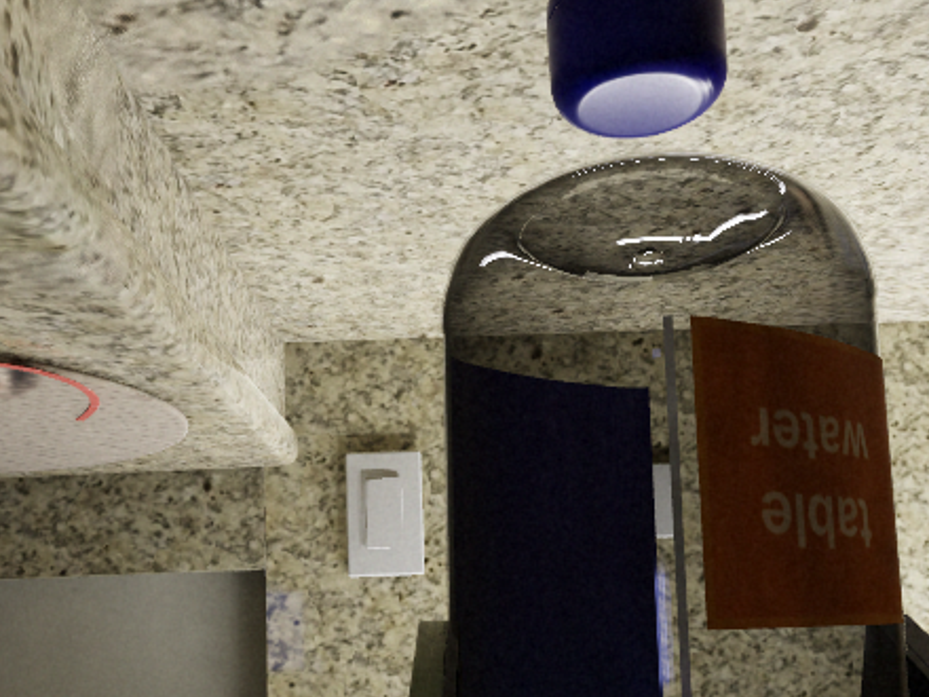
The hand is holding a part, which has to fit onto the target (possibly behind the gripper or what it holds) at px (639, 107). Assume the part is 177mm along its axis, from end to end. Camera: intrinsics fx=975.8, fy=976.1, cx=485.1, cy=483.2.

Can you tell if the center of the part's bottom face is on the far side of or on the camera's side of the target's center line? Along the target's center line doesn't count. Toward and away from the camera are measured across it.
camera's side

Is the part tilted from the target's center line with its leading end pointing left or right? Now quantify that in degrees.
1° right

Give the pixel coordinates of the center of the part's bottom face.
(647, 222)

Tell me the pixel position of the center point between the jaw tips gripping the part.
(651, 657)

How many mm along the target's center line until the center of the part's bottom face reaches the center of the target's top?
23 mm

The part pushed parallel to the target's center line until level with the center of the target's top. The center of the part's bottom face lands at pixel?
(638, 95)

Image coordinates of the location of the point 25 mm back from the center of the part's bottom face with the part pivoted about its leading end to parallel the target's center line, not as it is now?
(657, 368)
